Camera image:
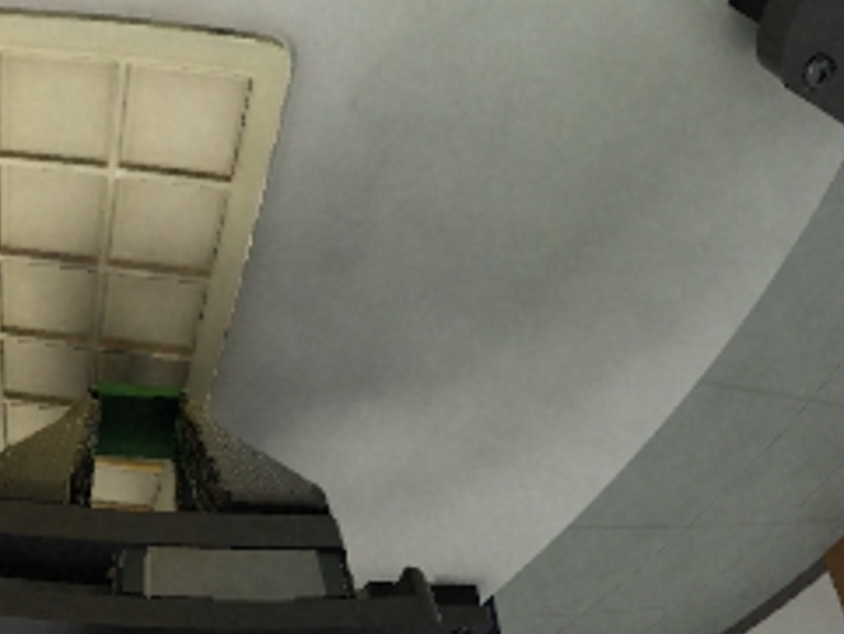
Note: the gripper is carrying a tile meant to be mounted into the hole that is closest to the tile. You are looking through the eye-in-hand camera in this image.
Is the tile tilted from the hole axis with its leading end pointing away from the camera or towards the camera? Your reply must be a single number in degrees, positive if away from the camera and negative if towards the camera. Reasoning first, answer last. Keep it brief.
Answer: If it were straight, the tile would be seen about 51° from end-on
It's seen about 44° from end-on
Its tail end leans 51 - 44 = 7° towards the camera, so its leading end points away from the camera
Answer: 7
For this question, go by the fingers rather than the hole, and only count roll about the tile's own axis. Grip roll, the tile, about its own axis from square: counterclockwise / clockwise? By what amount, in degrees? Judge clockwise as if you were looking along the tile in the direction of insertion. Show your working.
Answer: Across its leading end, its midline runs from (92, 414) to (179, 419)
Square in the fingers, that would run from (92, 414) to (180, 419)
So it's rolled about 1° clockwise
Answer: Clockwise, 1°
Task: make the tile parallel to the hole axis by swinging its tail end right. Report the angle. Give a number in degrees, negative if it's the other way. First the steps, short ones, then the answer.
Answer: Leading end at (136, 417)
10 mm back along its center line: (136, 441)
If it were straight, that would be at (133, 443)
The difference has a component of 2.0 px right
At about 3.5 px/mm, that's 2.0 / 3.5 = 0.6 mm
Its tail end leans asin(0.6 / 10) = 3° that way, so its leading end points left
Answer: -3
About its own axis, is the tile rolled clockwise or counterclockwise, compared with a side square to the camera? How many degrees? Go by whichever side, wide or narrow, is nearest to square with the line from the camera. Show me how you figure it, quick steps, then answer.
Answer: Across its leading end, its midline runs from (92, 414) to (179, 419)
Square to the camera, that would run from (92, 416) to (180, 417)
So it's rolled about 4° clockwise
Answer: Clockwise, 4°
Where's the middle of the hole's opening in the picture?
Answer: (139, 387)
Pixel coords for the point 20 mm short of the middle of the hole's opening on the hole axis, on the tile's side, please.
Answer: (134, 439)
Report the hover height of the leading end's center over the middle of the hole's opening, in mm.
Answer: 11.5 mm
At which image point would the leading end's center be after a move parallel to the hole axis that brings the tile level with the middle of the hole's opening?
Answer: (139, 388)
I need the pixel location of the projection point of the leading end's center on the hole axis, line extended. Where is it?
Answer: (137, 416)
